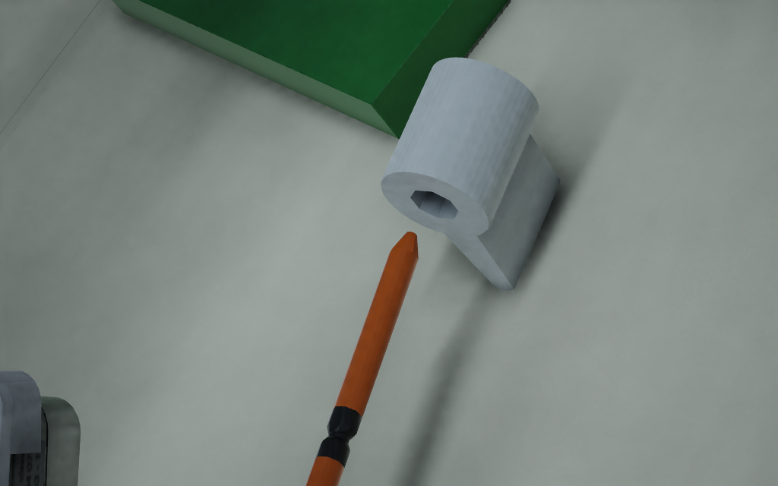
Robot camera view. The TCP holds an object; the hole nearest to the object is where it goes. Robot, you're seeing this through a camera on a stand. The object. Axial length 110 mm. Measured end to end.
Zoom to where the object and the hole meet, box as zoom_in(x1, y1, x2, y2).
zoom_in(240, 110, 470, 340)
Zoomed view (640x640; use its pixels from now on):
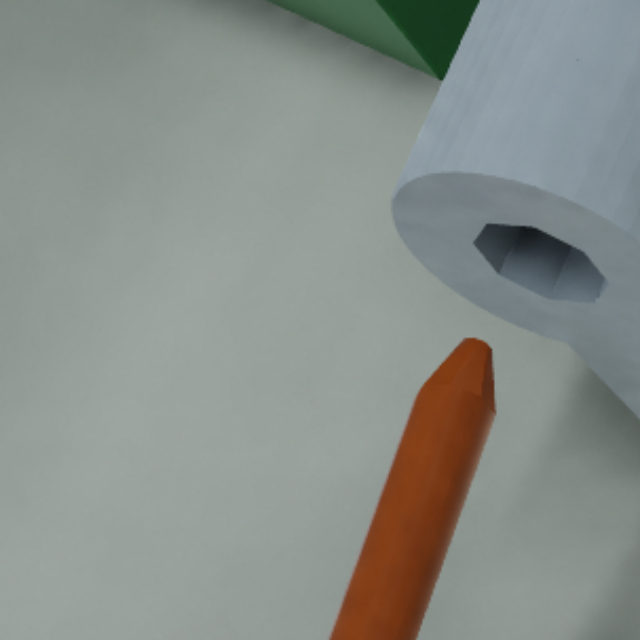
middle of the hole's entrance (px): [540, 263]
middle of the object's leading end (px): [476, 346]
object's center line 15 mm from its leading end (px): [422, 497]
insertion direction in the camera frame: [0.37, -0.83, 0.41]
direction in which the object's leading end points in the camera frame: [0.30, -0.82, 0.48]
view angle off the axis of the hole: 65 degrees
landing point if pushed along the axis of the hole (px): [524, 239]
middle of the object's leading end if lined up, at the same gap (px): [493, 370]
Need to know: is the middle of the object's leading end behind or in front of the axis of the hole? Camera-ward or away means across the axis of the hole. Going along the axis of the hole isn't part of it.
in front
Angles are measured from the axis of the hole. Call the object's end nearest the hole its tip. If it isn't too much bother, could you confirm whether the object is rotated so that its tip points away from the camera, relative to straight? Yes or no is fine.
Yes
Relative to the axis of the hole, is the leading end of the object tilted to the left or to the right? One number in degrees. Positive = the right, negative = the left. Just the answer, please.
-4
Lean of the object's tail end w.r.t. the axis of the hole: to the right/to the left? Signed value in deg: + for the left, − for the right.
-4
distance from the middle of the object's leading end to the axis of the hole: 3.6 mm
